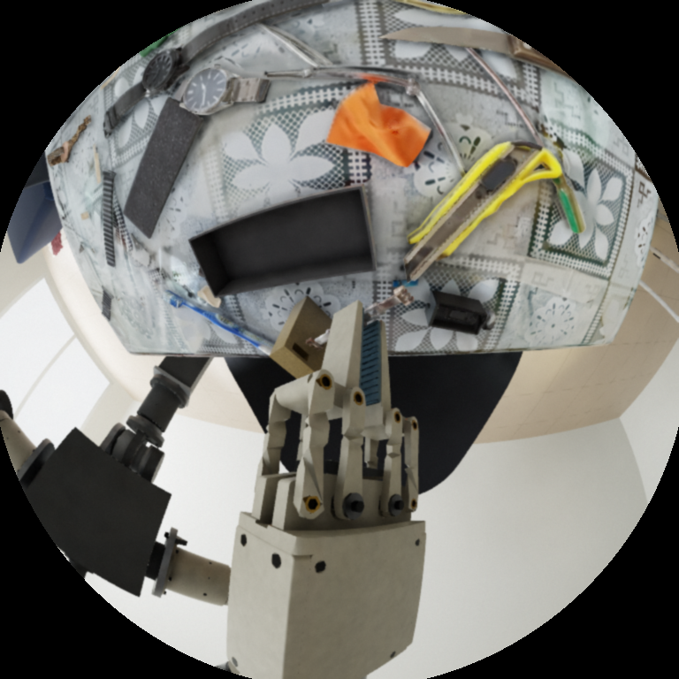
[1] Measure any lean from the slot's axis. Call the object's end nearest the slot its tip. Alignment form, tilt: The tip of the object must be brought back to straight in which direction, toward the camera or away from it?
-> The tip must be brought back 5° toward the camera.
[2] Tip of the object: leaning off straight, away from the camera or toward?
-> Away
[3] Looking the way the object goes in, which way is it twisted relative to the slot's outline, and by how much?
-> Counterclockwise, 13°
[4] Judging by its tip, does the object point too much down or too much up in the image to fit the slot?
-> up
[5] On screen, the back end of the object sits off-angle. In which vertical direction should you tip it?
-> Up
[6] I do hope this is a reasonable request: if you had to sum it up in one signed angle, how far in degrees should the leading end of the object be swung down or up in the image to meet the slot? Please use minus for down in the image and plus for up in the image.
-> -2°
